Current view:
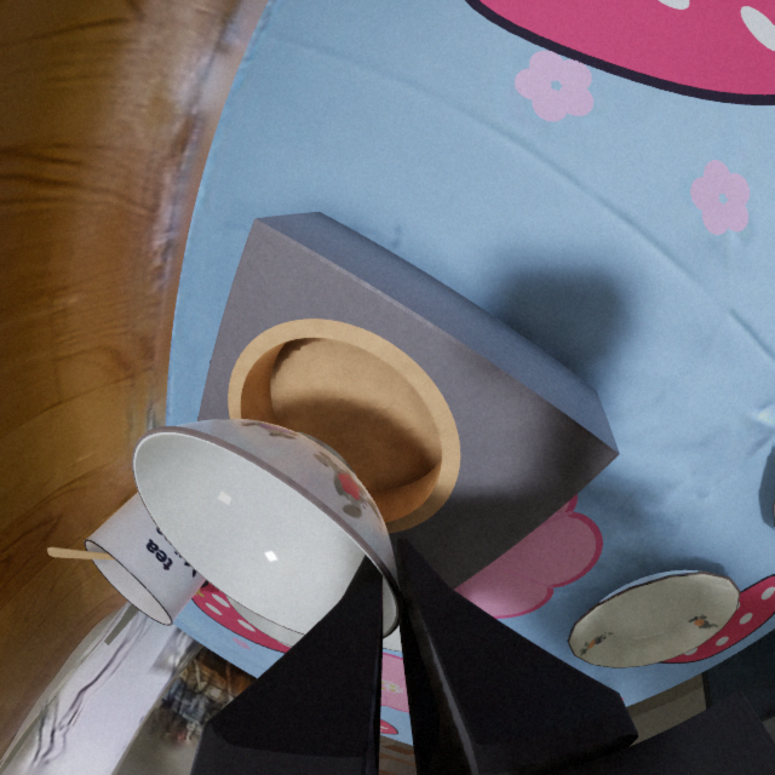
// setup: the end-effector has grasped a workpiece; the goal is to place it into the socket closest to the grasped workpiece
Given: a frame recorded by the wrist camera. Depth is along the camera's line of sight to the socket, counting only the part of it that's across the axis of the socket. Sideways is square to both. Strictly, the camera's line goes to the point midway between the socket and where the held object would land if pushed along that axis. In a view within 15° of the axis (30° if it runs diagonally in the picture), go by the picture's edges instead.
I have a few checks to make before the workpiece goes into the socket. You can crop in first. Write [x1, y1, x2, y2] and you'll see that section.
[120, 210, 520, 610]
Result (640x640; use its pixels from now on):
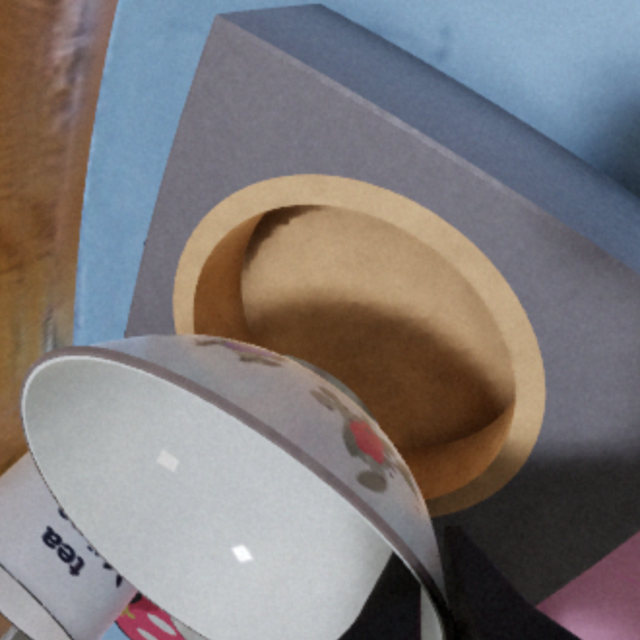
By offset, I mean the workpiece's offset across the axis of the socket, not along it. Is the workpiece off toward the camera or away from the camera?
away from the camera
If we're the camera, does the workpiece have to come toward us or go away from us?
toward us
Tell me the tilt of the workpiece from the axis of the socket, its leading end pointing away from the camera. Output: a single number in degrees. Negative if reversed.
-4
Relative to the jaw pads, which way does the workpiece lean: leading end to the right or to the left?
right
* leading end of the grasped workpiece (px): [300, 429]
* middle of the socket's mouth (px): [339, 373]
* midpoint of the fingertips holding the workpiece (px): [431, 558]
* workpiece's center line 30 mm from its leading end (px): [226, 532]
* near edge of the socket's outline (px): [432, 248]
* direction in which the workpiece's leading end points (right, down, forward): [0.32, -0.48, 0.81]
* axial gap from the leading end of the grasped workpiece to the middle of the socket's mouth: 13.7 mm
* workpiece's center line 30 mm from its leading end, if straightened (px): [228, 527]
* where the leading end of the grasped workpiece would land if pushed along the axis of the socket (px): [327, 393]
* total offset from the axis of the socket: 7.2 mm
